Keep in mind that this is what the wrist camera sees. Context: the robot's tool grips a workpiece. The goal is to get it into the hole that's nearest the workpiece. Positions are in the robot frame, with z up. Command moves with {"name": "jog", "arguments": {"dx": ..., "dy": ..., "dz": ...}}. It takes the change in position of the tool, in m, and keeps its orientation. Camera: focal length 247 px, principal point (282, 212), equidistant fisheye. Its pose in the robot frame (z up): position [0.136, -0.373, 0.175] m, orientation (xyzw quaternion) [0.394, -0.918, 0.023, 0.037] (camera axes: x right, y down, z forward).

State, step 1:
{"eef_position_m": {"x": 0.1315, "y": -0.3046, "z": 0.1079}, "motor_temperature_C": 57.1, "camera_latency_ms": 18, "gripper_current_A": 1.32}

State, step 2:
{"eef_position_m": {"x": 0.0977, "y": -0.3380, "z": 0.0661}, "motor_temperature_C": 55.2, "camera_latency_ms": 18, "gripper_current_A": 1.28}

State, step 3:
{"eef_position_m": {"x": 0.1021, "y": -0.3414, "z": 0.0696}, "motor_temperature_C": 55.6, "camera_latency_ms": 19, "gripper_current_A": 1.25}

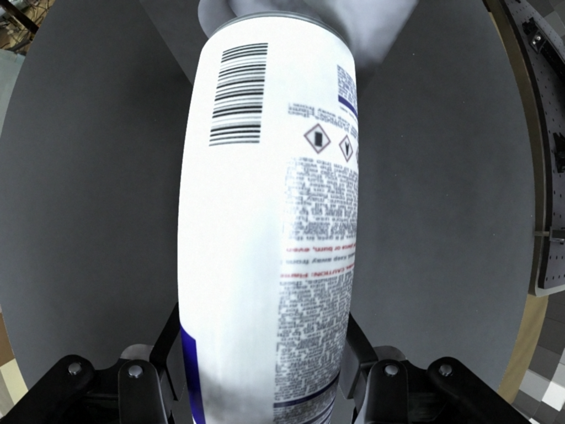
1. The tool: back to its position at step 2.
{"name": "jog", "arguments": {"dx": -0.0044, "dy": 0.0034, "dz": -0.0035}}
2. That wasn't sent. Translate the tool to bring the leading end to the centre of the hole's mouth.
{"name": "jog", "arguments": {"dx": 0.0146, "dy": -0.0044, "dz": -0.0005}}
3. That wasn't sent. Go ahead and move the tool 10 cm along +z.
{"name": "jog", "arguments": {"dx": 0.0000, "dy": 0.0000, "dz": 0.1000}}
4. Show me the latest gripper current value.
1.25 A
